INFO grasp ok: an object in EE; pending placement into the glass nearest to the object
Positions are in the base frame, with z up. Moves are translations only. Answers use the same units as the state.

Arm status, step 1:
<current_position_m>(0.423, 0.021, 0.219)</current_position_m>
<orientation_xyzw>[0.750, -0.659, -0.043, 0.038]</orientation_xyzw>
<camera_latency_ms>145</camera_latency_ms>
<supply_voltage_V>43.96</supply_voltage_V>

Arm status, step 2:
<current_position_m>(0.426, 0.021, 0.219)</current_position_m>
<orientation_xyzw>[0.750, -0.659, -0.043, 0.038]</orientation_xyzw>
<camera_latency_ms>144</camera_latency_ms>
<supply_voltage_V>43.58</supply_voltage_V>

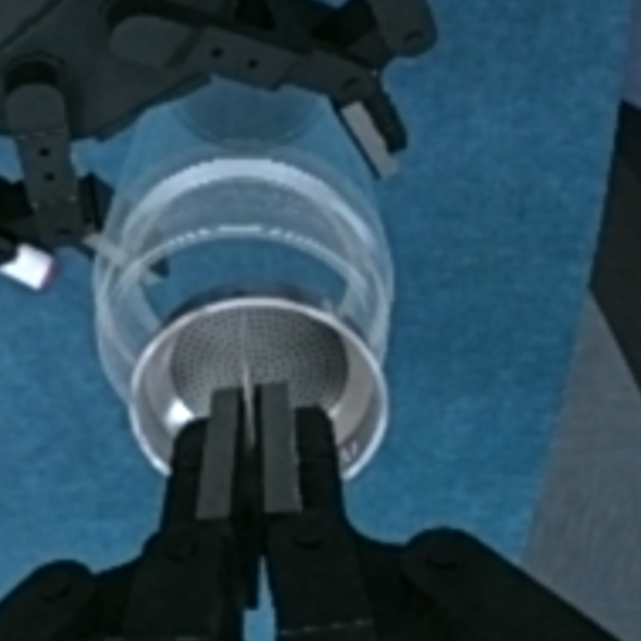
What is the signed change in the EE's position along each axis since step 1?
(0.003, 0.000, 0.000)
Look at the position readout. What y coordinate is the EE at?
0.021
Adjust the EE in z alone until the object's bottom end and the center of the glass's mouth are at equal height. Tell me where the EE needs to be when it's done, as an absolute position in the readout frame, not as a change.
(0.426, 0.021, 0.215)
